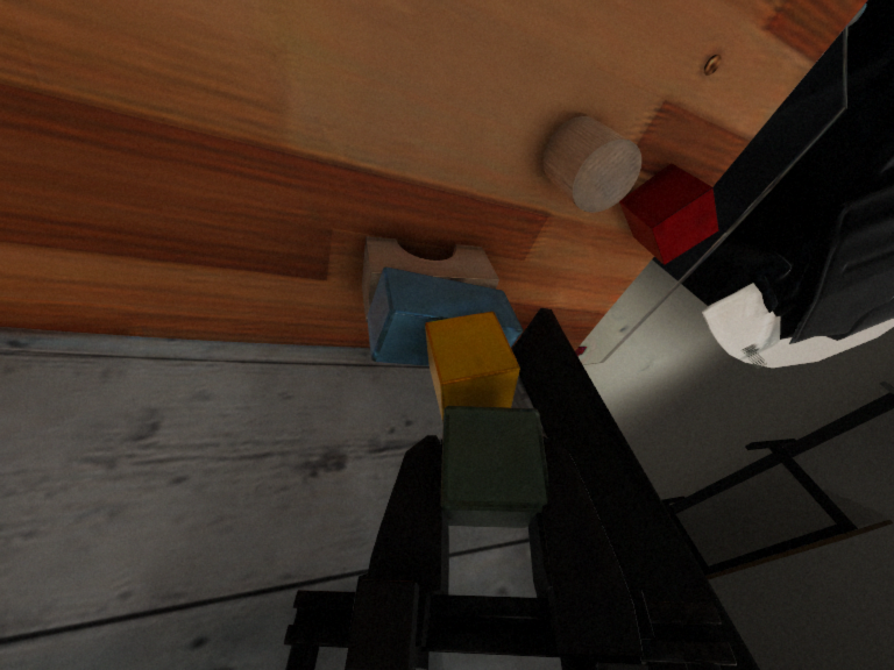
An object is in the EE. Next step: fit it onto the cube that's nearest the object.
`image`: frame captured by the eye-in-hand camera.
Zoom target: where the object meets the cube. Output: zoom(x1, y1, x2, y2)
zoom(350, 270, 590, 510)
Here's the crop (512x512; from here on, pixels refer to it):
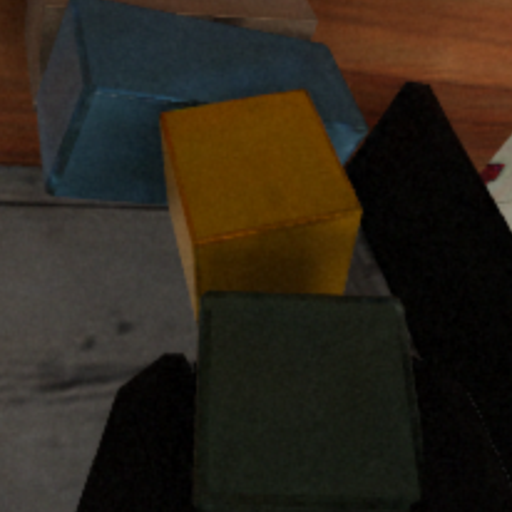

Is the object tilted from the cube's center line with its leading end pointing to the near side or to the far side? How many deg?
Near side, 2.4°

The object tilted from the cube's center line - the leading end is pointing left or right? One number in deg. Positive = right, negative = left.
+15.3

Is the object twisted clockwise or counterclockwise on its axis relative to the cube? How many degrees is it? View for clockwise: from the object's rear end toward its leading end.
Clockwise, 2.6°

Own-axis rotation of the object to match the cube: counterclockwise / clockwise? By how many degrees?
Counterclockwise, 2.6°

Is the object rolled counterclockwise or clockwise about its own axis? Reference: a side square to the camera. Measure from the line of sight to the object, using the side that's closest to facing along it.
Clockwise
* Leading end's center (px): (289, 330)
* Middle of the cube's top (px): (276, 275)
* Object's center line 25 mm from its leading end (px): (296, 504)
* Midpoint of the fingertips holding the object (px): (290, 390)
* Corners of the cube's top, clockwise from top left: (191, 244), (366, 209), (345, 301), (197, 333)
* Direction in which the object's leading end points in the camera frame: [0.03, -0.80, 0.60]
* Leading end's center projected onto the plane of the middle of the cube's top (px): (269, 272)
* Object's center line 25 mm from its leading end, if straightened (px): (344, 494)
